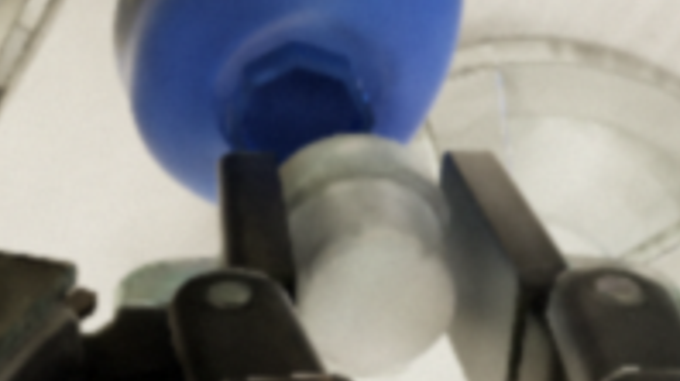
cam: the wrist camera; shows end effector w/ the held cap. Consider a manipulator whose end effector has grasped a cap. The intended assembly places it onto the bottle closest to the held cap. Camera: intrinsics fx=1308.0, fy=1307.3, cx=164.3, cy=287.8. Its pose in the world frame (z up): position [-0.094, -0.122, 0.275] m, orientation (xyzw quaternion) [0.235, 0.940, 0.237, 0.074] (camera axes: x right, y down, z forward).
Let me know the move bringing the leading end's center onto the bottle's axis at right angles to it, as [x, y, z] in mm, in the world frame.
[0.8, -12.6, 0.0]
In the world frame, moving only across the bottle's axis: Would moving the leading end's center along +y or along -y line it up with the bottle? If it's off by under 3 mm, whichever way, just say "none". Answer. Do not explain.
-y
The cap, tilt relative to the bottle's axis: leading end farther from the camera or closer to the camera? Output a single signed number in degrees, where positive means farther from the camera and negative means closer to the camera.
-3.4
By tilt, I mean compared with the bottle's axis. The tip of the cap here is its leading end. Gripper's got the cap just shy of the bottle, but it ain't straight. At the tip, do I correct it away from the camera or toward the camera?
Away
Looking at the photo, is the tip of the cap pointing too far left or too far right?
It's pointing too far left.
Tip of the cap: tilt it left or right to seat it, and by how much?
Right by 2.3°
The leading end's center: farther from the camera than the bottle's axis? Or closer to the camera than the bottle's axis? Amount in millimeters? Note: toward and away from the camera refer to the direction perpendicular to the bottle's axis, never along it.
12.0 mm farther
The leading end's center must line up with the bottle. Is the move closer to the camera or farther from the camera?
Closer
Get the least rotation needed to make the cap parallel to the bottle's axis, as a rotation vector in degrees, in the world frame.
[4, 1, 0]
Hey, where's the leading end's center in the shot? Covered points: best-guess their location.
[349, 215]
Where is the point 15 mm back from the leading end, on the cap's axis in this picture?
[366, 272]
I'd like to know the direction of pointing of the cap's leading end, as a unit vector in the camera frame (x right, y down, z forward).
[-0.02, -0.52, 0.85]
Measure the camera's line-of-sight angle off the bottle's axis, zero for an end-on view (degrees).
22.1
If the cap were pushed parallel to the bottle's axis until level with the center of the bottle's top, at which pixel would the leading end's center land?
[346, 200]
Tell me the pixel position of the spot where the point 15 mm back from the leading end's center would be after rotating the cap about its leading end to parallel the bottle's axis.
[360, 267]
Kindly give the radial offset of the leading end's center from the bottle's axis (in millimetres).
12.6
